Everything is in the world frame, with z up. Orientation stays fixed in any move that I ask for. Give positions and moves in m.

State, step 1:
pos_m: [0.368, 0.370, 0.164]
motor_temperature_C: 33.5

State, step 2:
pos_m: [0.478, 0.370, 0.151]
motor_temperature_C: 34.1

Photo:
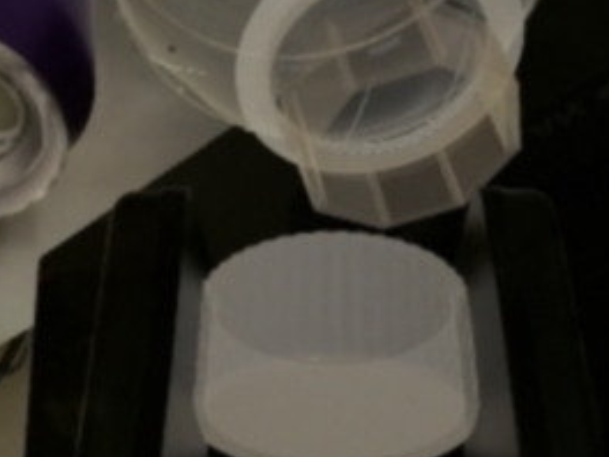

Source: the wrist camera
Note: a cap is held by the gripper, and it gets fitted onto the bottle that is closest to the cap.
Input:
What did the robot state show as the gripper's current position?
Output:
[0.478, 0.370, 0.151]
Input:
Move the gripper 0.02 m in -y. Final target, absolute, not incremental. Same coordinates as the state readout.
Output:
[0.478, 0.350, 0.151]
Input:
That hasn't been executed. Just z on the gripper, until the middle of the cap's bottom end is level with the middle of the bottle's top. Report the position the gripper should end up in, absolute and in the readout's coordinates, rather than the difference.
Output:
[0.478, 0.370, 0.143]
